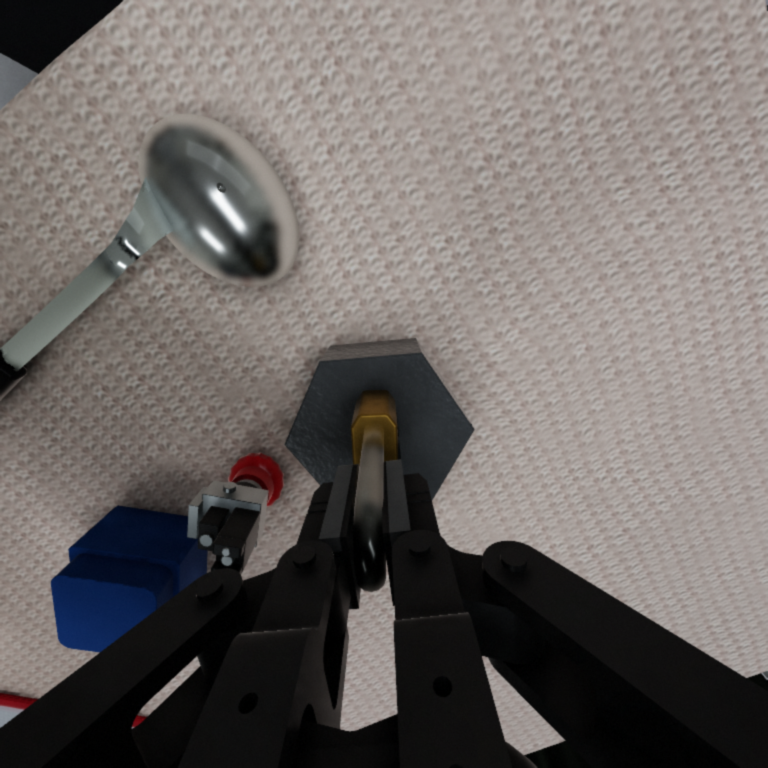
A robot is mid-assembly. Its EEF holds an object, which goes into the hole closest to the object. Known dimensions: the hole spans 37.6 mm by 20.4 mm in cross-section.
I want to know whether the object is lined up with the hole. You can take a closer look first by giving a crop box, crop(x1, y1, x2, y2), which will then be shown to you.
crop(220, 240, 620, 640)
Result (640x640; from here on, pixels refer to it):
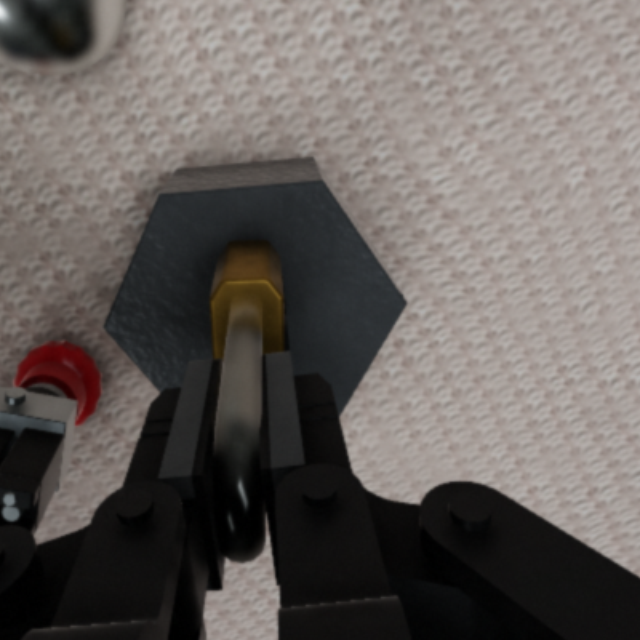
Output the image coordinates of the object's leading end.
(250, 294)
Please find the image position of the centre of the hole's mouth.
(253, 316)
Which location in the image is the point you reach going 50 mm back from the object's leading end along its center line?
(246, 385)
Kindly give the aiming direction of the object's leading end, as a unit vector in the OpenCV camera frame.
[0.00, -0.29, 0.96]
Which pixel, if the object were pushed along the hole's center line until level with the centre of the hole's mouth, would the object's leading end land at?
(250, 291)
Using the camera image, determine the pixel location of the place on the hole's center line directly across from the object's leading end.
(253, 319)
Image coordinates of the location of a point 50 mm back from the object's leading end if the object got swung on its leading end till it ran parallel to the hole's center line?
(245, 390)
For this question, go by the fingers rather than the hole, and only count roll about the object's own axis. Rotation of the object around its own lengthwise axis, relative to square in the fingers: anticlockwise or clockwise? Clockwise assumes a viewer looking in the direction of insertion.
clockwise
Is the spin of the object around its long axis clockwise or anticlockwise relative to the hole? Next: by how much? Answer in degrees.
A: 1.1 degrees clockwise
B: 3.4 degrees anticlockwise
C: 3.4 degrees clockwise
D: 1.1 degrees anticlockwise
C
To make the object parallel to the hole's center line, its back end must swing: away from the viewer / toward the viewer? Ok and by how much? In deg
away, 1.3 degrees
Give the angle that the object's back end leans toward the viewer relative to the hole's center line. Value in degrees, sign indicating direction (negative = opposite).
1.3
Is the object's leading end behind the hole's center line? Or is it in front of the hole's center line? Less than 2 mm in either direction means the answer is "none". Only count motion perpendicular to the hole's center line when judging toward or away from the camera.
in front
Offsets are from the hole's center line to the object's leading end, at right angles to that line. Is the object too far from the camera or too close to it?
Too close to the camera, by 8.4 mm.
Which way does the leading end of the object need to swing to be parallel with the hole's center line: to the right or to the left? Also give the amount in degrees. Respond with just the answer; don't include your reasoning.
right, 0.1 degrees
